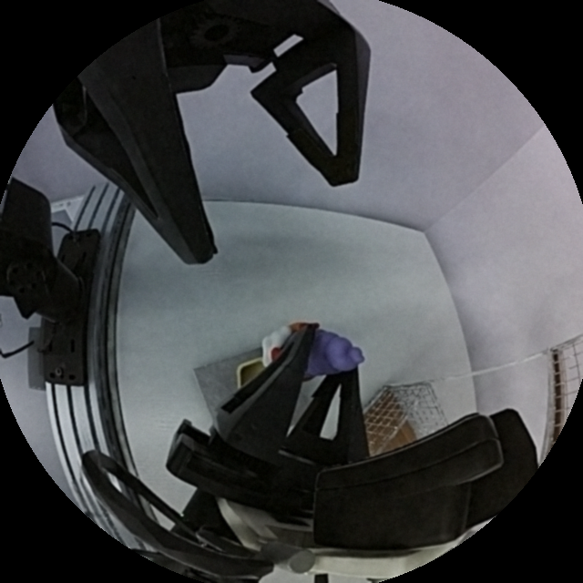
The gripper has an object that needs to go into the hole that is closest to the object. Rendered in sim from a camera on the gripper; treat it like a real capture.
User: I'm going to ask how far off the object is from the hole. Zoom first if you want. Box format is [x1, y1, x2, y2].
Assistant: [190, 290, 360, 460]
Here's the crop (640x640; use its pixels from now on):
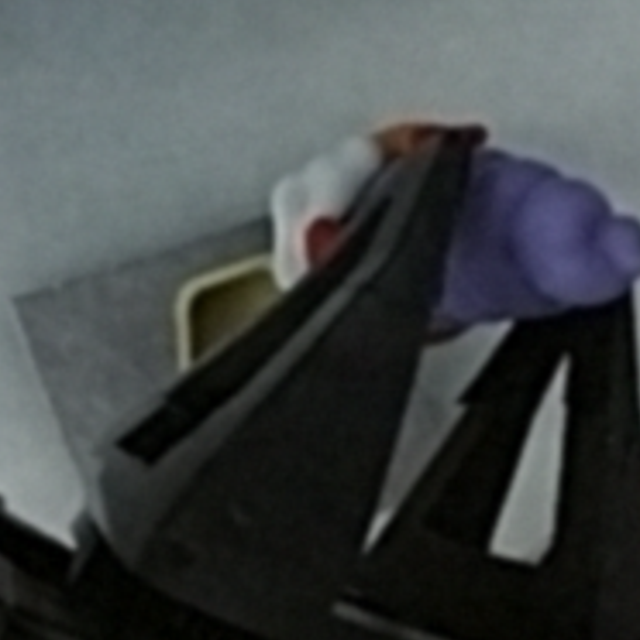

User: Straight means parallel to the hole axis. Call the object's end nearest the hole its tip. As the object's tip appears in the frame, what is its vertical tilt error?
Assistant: Tip tilted up

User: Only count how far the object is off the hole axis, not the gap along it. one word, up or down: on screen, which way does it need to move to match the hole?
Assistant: down

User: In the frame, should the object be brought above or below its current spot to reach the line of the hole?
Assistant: Below

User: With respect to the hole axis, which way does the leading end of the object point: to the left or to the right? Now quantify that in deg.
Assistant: Left, 1°

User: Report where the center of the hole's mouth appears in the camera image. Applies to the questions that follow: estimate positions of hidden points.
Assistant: (259, 340)

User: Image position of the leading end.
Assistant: (345, 231)

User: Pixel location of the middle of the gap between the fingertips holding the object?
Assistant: (523, 196)

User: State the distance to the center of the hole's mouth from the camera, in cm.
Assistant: 22.6 cm

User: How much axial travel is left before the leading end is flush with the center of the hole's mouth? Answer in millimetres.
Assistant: Hard to tell when looking along the axis: about 16 to 40 mm. A side view would help.

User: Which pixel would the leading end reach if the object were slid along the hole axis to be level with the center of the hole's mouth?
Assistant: (317, 243)

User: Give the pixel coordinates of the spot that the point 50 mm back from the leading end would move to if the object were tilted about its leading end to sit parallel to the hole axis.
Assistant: (420, 199)

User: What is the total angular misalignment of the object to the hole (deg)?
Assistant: 8°

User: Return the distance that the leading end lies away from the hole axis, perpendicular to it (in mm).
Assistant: 33.0 mm
